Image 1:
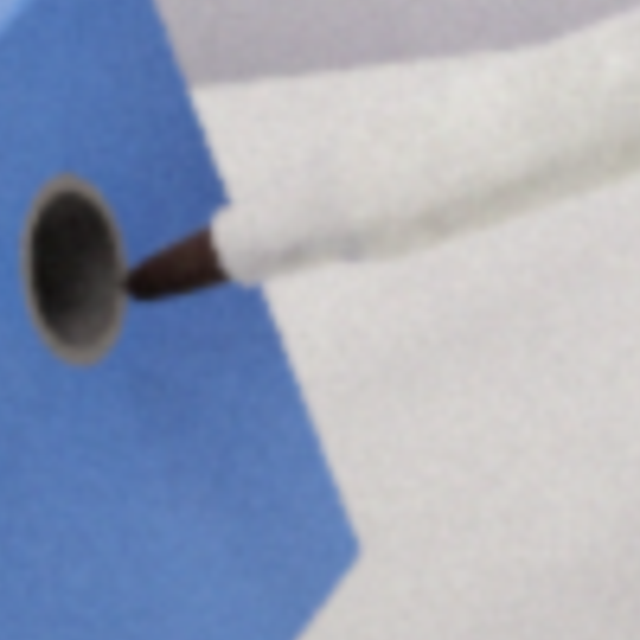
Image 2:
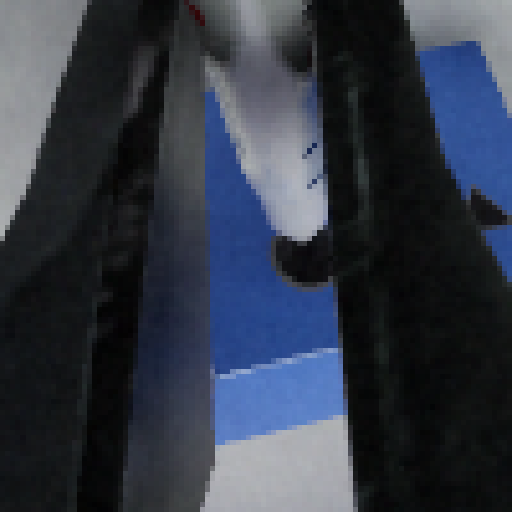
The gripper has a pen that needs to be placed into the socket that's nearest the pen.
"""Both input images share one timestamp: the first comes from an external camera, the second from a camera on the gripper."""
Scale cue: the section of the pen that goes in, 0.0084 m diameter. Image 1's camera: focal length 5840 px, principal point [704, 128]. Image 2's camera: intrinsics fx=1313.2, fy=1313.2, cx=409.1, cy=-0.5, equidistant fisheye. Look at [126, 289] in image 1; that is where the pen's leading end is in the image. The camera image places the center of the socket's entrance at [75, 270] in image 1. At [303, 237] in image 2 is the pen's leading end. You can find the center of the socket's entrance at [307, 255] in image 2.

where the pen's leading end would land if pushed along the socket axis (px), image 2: [301, 245]
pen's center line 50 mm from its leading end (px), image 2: [279, 123]
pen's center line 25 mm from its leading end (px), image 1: [517, 140]
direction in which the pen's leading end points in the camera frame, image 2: [-0.02, 0.41, 0.91]
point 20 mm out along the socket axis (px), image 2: [325, 189]

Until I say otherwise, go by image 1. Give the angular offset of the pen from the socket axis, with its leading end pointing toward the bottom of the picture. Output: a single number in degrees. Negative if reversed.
14
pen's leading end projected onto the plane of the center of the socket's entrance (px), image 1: [87, 293]

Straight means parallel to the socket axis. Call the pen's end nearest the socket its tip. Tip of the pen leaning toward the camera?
Yes
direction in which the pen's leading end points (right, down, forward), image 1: [-0.88, 0.33, 0.33]
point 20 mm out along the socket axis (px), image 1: [383, 238]

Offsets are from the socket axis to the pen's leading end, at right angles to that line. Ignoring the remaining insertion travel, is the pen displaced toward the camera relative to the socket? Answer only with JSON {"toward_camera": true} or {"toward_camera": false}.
{"toward_camera": false}

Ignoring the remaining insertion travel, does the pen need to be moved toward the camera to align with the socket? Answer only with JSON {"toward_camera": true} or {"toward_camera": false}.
{"toward_camera": true}
